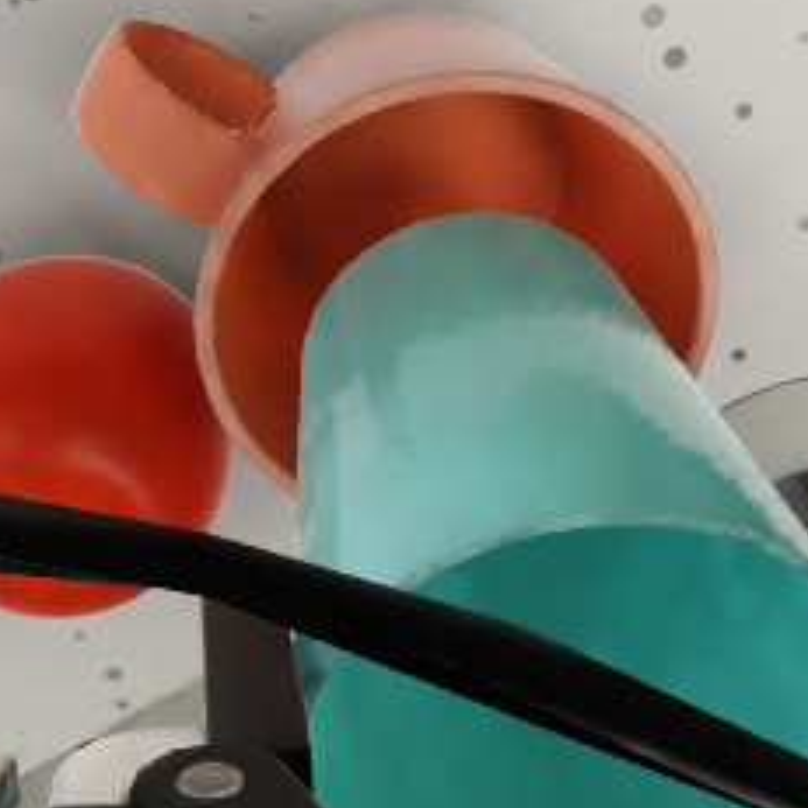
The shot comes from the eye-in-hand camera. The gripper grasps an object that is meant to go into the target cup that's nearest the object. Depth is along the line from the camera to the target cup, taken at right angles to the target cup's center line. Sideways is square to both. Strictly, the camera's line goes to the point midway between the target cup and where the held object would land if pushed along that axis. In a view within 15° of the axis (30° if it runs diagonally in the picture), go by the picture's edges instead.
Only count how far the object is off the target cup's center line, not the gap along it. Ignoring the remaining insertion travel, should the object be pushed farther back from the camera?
No.
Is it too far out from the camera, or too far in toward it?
Too far out from the camera, 3.6 mm.
